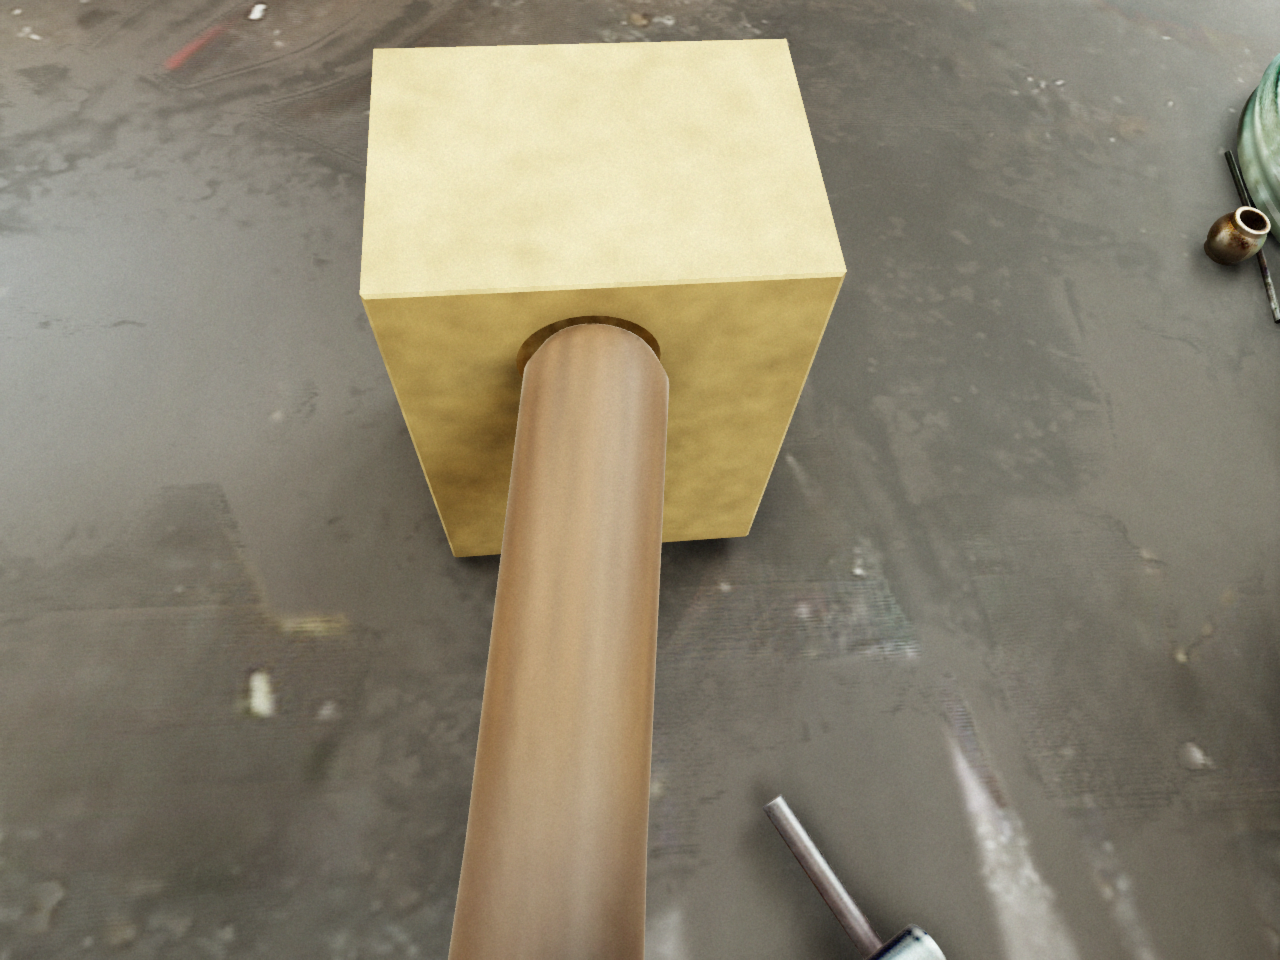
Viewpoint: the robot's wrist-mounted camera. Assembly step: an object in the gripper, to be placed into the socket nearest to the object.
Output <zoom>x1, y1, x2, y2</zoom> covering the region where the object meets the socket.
<zoom>190, 190, 850, 850</zoom>
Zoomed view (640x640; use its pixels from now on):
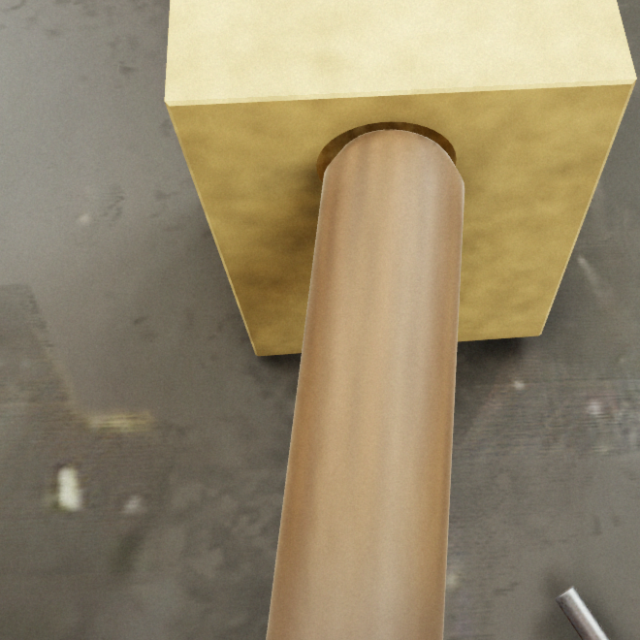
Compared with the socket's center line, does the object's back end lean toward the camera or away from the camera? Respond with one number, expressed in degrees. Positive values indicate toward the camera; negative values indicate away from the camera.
1
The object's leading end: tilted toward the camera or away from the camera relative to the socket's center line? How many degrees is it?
away, 1°
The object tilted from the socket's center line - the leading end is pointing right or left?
right
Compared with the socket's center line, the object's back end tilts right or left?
left
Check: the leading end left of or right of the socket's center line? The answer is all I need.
right
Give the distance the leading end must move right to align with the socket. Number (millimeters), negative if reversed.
-1.6
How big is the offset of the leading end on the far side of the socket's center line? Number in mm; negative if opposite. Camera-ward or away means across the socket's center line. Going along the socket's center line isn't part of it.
-3.9
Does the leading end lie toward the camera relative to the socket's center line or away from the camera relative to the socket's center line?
toward
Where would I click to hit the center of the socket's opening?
x=386, y=165
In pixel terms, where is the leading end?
x=396, y=161
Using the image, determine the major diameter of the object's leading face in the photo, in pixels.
117 px
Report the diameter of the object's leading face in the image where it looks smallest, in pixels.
70 px
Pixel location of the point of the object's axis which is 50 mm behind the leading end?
x=368, y=471
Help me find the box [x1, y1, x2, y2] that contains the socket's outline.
[316, 122, 456, 203]
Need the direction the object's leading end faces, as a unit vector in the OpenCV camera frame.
[0.05, -0.88, 0.48]
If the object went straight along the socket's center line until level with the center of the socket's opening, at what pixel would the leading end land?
x=395, y=150
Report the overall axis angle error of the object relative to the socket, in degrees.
9°
